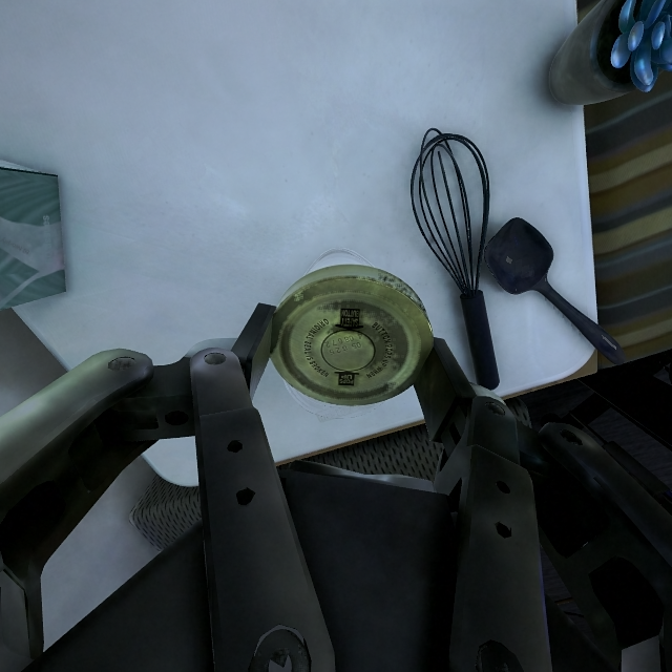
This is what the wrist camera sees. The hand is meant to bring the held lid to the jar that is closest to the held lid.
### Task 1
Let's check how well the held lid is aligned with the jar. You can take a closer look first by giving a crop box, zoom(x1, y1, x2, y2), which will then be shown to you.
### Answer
zoom(230, 140, 580, 490)
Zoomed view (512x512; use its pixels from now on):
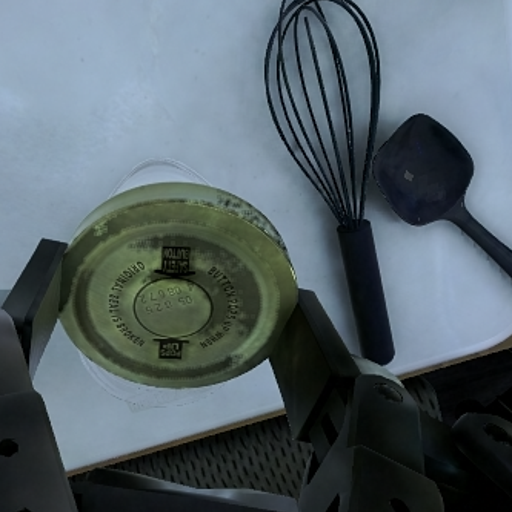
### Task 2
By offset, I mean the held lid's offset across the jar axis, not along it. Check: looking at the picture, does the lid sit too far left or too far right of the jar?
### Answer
Too far right
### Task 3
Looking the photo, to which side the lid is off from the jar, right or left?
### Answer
Right
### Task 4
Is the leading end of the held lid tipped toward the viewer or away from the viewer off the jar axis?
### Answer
toward
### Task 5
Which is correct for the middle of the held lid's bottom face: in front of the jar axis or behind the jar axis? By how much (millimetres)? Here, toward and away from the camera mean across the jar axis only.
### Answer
in front, 25.9 mm
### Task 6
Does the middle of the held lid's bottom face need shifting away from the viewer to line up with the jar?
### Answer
yes
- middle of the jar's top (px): (159, 339)
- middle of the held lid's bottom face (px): (174, 287)
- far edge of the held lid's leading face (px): (173, 365)
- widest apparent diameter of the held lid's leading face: 228 px
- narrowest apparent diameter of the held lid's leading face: 183 px
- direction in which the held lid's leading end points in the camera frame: [0.06, -0.60, 0.80]
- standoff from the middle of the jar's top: 14.2 mm
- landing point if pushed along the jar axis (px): (174, 270)
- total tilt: 14°
